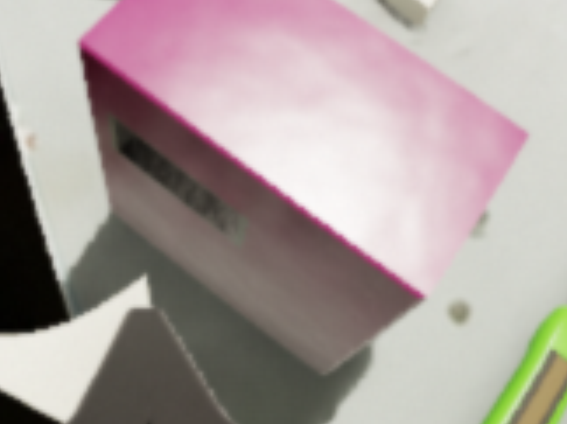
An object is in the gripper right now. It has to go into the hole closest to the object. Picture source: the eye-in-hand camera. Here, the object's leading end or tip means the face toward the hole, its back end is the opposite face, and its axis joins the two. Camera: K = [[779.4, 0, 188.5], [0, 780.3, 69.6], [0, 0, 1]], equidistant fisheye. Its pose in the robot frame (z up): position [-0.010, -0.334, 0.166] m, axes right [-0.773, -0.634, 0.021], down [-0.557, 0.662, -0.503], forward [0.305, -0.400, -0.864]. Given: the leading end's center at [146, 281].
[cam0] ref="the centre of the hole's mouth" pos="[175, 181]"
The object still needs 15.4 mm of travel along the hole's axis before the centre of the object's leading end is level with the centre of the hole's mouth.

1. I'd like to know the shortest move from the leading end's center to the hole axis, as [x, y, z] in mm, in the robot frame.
[6.8, 0.0, 2.8]
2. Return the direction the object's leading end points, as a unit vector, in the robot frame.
[0.24, -0.97, 0.00]
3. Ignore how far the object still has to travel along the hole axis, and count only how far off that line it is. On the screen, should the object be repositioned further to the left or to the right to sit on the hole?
It should be repositioned further to the left.
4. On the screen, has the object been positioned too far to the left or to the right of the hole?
It has been positioned too far to the right.
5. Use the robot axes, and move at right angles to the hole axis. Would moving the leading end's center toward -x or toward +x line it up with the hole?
+x
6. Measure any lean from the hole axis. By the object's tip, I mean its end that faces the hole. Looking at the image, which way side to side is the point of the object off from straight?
Left
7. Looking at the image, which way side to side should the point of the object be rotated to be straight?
Right
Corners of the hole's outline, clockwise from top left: [113, 117], [241, 216], [234, 241], [118, 151]
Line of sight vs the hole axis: 73°
